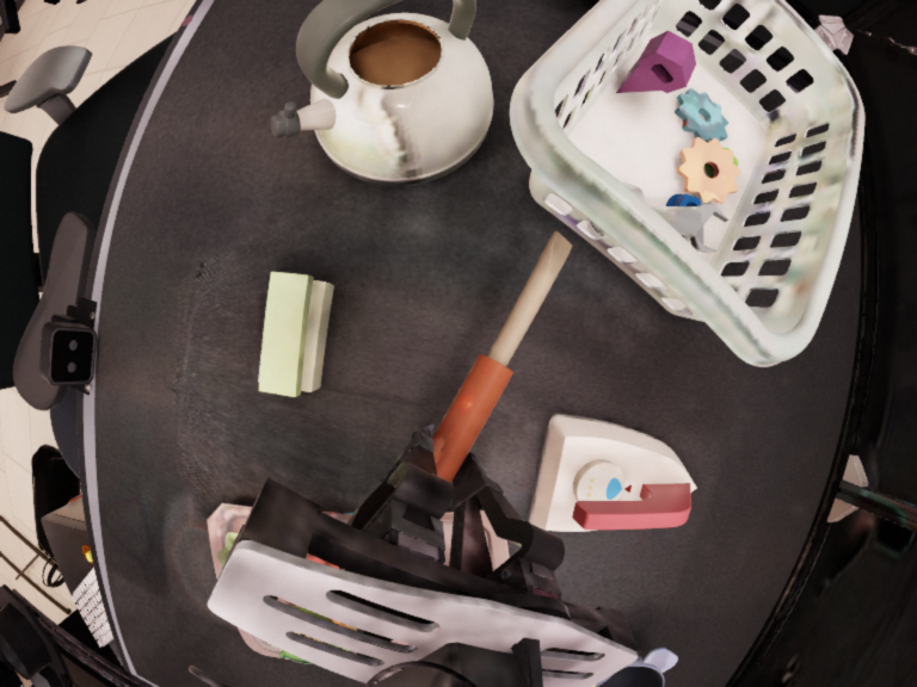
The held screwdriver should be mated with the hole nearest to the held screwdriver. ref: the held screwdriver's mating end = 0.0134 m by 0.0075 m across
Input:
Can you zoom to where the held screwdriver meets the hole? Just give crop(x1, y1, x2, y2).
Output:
crop(400, 0, 800, 400)
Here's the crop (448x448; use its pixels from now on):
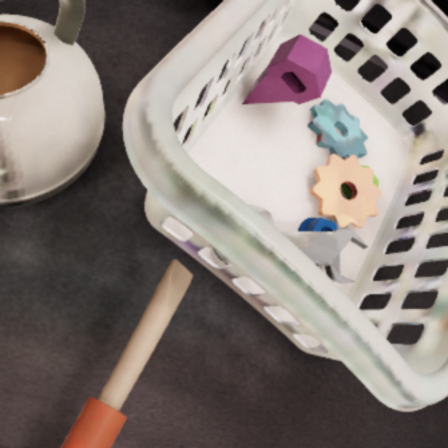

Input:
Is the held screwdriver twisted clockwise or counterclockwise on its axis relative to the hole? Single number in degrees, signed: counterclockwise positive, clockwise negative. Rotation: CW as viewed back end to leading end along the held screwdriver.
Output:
-5

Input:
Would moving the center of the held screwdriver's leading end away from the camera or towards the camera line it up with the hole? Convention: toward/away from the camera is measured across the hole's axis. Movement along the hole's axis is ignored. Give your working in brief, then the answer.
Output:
Leading end at (183,266), hole at (293,82)
Gap along the axis ≈ 148.6 mm
Pushed straight in, it lands at (285,82)
Its miss has a component of 4.0 px away from the camera
Scale that way ≈ 1.08 px/mm
Offset = 4.0 / 1.08 = 3.7 mm
Answer: towards

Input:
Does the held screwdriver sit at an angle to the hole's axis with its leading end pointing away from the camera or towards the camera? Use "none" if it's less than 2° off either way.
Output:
away

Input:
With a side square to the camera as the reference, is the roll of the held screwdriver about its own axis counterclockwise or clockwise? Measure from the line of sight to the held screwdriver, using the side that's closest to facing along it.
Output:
clockwise
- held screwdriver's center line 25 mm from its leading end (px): (161,309)
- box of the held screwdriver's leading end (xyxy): [172, 258, 194, 275]
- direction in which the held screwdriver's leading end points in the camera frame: [0.49, -0.87, 0.08]
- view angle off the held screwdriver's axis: 65°
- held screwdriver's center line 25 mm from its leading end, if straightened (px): (158,309)
